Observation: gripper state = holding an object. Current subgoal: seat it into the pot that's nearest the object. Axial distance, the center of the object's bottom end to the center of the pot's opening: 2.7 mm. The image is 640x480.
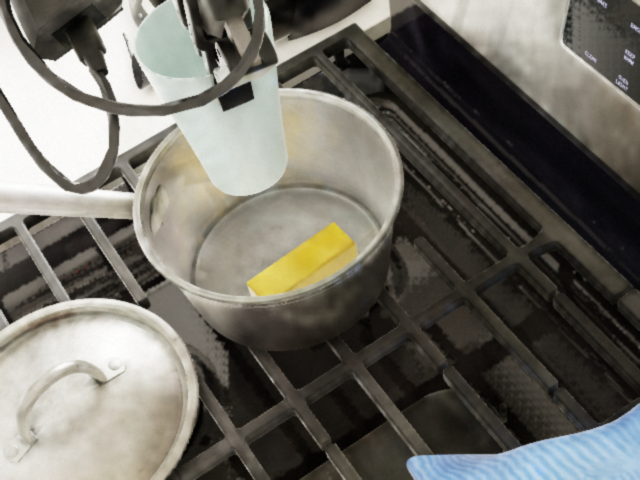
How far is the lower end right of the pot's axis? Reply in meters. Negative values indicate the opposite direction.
-0.0074
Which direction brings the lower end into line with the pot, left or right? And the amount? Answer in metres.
right, 0.0074 m
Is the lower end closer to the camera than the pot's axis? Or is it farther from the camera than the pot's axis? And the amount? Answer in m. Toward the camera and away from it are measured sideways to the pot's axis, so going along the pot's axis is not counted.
farther, 0.0209 m
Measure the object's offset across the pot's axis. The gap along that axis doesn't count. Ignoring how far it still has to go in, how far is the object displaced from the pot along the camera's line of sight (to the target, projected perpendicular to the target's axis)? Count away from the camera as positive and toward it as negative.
+20.9 mm
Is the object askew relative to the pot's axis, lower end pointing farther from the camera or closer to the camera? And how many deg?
closer, 3 degrees
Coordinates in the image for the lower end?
(249, 167)
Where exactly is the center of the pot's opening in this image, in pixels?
(266, 187)
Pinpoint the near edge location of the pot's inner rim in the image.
(297, 289)
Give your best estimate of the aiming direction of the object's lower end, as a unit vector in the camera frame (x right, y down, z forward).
[0.19, 0.62, 0.76]
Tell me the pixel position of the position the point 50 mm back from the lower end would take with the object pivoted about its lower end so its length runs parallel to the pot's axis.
(234, 120)
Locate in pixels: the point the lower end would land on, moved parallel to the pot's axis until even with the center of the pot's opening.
(249, 169)
